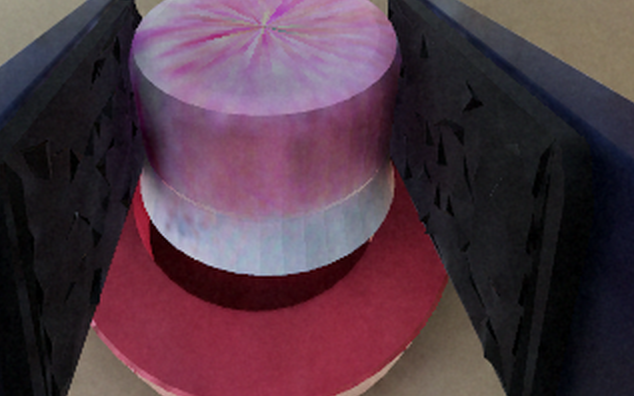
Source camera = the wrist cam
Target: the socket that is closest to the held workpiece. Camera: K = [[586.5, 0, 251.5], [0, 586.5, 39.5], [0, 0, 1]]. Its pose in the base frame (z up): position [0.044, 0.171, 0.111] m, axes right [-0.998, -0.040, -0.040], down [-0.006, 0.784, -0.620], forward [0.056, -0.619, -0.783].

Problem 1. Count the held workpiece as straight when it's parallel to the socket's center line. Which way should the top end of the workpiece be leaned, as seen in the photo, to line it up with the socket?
Left
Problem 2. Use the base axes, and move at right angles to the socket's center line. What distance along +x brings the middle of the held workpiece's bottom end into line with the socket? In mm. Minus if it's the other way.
2
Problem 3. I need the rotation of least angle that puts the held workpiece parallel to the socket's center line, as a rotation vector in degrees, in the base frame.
[-19, 0, 0]
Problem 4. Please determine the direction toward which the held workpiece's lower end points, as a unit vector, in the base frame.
[0.00, 0.33, -0.94]
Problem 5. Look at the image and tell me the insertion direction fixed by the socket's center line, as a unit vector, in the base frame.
[0.00, 0.00, -1.00]
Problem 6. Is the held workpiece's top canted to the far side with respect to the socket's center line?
Yes
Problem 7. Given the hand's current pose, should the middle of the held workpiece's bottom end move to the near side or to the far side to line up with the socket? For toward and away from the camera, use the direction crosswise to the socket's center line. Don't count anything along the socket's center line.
Far side
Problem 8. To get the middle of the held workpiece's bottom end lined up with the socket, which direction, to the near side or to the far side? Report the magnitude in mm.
Far side, 2 mm
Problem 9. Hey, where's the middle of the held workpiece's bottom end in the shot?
(266, 166)
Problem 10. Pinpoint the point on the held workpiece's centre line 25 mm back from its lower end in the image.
(264, 28)
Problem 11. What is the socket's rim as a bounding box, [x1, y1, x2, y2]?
[133, 77, 381, 310]
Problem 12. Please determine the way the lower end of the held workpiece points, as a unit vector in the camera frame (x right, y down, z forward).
[0.02, 0.84, 0.54]
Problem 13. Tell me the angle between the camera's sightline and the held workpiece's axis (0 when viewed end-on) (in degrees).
45°
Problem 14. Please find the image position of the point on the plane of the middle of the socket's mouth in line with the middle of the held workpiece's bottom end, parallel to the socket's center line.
(267, 189)
